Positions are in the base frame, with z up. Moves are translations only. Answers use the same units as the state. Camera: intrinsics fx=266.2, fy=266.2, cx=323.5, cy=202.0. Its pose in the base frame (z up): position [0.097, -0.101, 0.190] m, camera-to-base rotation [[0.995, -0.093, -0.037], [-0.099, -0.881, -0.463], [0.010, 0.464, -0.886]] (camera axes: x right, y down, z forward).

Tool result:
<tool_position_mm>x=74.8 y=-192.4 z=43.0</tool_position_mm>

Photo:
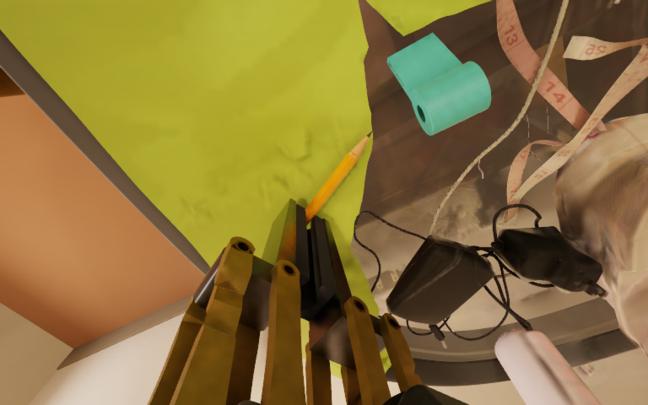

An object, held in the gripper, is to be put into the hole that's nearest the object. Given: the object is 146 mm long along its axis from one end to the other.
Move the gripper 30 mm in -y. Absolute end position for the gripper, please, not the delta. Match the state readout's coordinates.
x=74.8 y=-222.4 z=43.0
